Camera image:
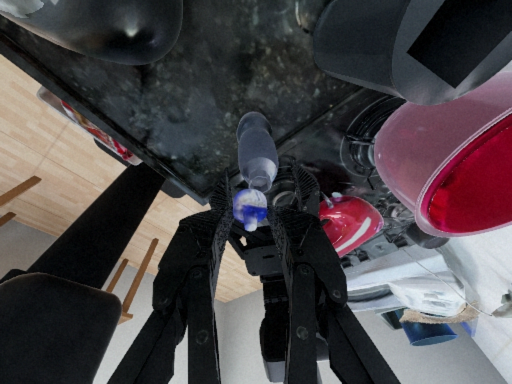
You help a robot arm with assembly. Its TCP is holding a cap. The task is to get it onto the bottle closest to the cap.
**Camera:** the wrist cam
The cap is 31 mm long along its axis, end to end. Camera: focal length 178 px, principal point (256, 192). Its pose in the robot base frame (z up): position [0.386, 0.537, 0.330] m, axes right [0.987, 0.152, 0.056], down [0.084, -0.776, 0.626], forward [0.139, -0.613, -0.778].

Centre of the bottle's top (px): (259, 185)
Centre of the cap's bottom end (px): (250, 201)
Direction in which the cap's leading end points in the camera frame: [-0.04, -0.61, 0.79]
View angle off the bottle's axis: 37 degrees
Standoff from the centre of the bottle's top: 30.1 mm
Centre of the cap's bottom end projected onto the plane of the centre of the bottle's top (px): (249, 182)
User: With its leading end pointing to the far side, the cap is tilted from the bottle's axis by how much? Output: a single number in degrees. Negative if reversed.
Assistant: 1
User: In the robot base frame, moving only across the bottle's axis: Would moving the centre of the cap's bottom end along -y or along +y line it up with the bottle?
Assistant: -y
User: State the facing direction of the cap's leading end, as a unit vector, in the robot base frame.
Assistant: [0.02, -0.01, -1.00]
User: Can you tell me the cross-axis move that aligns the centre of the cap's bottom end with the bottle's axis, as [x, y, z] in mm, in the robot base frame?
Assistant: [11.9, -2.7, 0.0]
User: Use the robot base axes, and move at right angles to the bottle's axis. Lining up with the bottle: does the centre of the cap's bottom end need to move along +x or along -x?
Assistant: +x
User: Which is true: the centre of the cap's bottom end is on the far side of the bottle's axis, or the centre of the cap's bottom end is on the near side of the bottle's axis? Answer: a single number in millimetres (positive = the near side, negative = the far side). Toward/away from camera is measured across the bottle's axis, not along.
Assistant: 5.1
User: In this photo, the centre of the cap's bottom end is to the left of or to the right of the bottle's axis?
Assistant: Left
